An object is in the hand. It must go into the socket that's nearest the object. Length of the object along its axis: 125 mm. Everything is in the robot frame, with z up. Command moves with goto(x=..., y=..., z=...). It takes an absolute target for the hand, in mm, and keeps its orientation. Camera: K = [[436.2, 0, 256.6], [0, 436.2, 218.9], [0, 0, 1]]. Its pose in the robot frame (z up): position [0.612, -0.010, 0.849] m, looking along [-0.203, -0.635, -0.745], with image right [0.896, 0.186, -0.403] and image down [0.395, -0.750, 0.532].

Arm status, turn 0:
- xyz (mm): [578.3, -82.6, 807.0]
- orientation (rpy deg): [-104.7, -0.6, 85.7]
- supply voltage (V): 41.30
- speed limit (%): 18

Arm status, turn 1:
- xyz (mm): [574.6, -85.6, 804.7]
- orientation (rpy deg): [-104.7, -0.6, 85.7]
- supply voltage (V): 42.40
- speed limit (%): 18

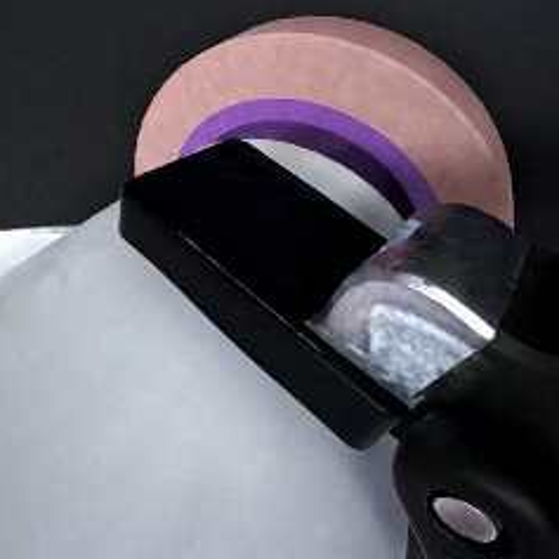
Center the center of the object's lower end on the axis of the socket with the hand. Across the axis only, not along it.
goto(x=572.4, y=-94.1, z=804.7)

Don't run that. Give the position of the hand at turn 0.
[578.3, -82.6, 807.0]

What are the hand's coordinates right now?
[574.6, -85.6, 804.7]

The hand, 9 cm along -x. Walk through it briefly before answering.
Now at [574.6, -85.6, 804.7]
Move by [-90.0, 0.0, 0.0]
x: 574.6 - 90.0 = 484.6
y: -85.6 + 0.0 = -85.6
z: 804.7 + 0.0 = 804.7
Answer: goto(x=484.6, y=-85.6, z=804.7)
